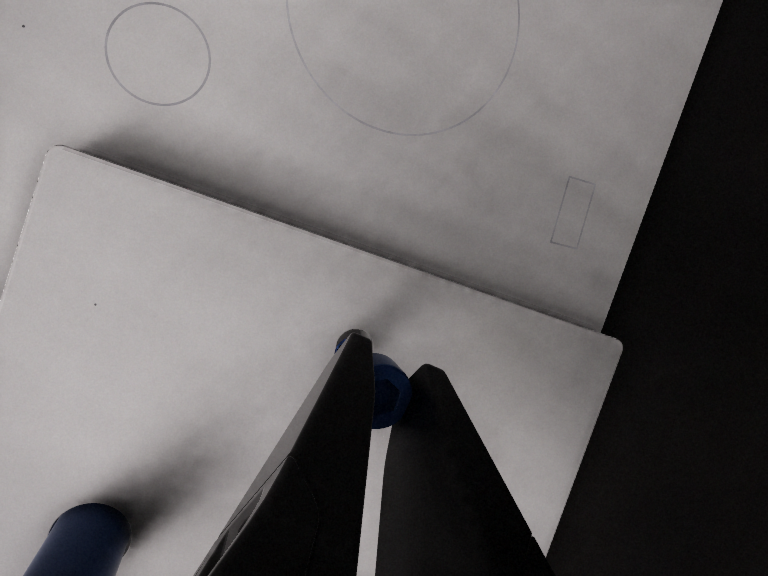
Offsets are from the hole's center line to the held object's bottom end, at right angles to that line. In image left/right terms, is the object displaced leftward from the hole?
Yes
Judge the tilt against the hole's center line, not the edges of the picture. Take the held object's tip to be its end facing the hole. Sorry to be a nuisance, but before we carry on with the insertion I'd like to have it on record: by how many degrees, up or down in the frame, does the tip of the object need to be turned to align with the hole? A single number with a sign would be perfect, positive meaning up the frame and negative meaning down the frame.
-2°
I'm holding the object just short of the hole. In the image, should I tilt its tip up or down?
Down
